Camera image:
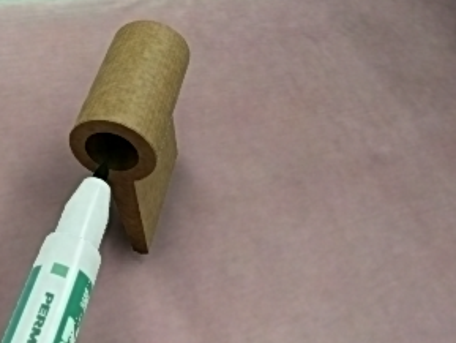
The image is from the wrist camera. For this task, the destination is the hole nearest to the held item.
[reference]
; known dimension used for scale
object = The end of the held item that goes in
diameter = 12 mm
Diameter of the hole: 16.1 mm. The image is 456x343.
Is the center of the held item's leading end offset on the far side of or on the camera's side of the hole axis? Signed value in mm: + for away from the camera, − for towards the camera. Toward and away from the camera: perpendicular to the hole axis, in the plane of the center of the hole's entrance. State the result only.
+3.0
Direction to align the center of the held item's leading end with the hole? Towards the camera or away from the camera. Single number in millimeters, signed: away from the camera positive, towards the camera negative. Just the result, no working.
-3.0
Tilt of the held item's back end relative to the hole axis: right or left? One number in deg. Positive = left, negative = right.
-1
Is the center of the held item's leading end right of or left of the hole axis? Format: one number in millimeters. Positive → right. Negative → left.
-0.4
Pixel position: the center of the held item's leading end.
(105, 163)
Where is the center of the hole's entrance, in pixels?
(111, 152)
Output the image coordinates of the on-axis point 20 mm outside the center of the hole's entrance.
(90, 205)
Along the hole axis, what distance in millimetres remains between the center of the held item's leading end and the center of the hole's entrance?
2.4 mm
